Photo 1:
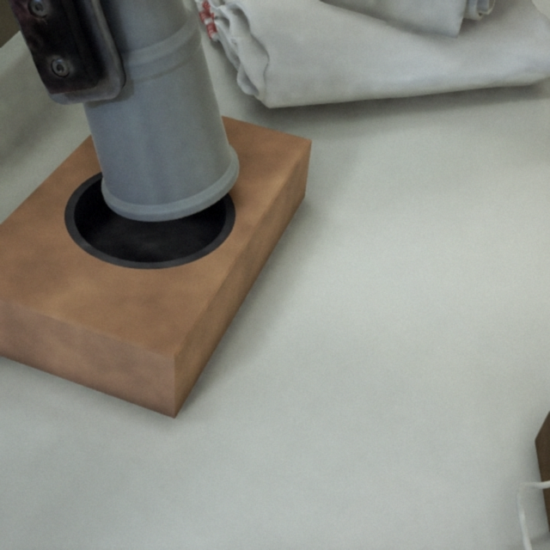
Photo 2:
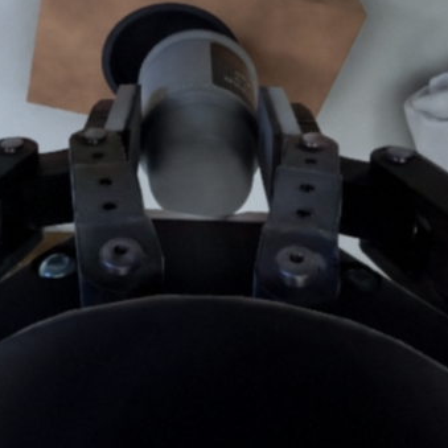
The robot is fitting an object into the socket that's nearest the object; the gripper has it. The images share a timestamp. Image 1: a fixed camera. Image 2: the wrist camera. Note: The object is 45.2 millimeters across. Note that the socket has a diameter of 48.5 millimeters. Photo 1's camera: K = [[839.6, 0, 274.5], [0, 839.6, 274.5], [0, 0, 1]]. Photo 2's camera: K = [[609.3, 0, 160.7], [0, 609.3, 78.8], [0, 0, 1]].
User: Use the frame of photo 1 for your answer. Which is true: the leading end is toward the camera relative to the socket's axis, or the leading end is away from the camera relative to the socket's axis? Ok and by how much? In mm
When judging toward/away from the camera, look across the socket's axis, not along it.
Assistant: Away, 8.8 mm

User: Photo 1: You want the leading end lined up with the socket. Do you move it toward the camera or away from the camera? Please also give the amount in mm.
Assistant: Toward, 8.8 mm

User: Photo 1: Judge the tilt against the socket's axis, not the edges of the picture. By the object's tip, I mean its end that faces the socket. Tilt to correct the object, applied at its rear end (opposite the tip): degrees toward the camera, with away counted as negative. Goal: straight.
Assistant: 3°

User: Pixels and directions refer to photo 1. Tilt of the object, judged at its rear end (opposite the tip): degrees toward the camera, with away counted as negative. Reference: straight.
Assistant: -3°

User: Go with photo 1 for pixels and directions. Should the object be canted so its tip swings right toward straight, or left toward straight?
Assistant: Left

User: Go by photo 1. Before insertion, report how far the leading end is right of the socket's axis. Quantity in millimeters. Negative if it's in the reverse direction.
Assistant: 6.8

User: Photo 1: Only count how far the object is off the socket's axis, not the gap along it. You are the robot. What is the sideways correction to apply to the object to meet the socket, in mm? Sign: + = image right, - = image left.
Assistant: -6.8 mm
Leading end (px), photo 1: (171, 179)
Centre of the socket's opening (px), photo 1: (151, 211)
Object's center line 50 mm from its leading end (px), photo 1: (132, 37)
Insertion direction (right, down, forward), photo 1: [-0.08, 0.73, 0.68]
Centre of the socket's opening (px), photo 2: (171, 65)
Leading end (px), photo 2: (197, 84)
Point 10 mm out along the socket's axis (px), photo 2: (170, 80)
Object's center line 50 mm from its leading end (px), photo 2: (199, 146)
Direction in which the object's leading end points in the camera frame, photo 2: [0.04, -0.37, 0.93]
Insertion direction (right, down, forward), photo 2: [0.04, -0.57, 0.82]
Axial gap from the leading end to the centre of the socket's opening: 6.1 mm
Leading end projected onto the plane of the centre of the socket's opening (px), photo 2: (197, 75)
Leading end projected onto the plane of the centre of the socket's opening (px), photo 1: (171, 194)

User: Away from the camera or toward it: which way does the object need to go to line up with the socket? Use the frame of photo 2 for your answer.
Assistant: toward

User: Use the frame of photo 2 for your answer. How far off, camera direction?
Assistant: 4.6 mm too far from the camera.
